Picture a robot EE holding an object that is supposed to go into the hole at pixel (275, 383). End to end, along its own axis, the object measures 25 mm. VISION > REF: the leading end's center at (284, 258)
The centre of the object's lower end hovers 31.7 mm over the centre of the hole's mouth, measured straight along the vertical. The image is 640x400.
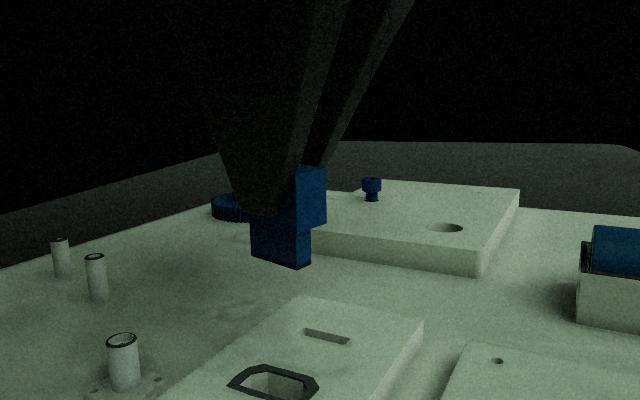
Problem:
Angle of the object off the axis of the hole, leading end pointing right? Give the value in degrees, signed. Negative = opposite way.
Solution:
0
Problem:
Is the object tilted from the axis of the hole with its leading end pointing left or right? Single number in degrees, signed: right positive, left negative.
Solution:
0
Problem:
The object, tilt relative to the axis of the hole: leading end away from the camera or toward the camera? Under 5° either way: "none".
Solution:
none
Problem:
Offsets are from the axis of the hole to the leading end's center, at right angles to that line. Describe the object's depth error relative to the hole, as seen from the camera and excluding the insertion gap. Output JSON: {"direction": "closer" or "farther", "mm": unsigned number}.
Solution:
{"direction": "farther", "mm": 9.8}
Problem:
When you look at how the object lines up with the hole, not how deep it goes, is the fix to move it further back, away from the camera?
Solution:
No
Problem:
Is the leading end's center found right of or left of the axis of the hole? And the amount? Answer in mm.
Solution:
right, 3.8 mm
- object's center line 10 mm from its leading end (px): (283, 223)
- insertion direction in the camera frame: [0.02, 0.98, 0.22]
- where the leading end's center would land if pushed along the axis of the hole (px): (288, 362)
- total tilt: 1°
